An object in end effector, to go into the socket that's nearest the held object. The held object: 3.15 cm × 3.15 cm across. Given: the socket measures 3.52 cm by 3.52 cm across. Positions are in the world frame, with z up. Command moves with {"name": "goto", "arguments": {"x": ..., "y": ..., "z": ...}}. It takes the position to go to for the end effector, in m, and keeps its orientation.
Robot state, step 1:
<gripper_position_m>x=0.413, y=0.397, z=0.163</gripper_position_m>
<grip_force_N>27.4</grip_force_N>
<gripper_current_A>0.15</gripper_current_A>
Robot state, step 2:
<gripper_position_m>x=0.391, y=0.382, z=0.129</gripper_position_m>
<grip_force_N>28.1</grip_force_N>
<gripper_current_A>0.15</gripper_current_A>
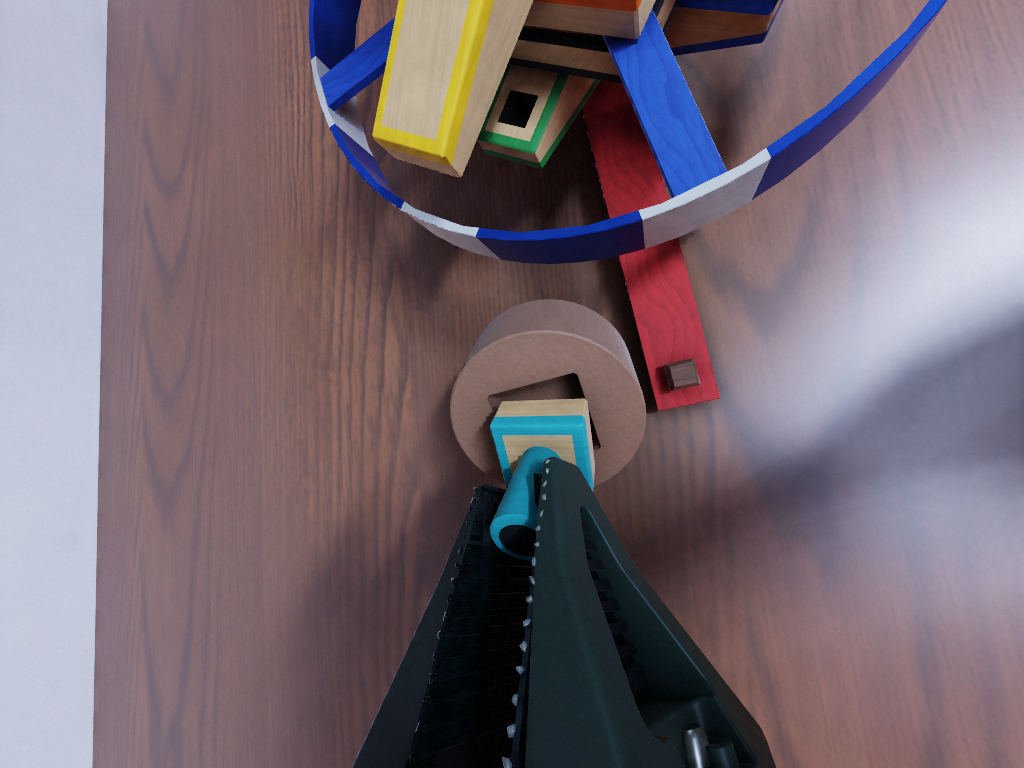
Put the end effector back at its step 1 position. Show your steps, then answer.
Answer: Now at x=0.391, y=0.382, z=0.129
Move by x=0.022, y=0.015, z=0.034
x: 0.391 + 0.022 = 0.413
y: 0.382 + 0.015 = 0.397
z: 0.129 + 0.034 = 0.163
So: {"name": "goto", "arguments": {"x": 0.413, "y": 0.397, "z": 0.163}}
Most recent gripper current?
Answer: 0.15 A
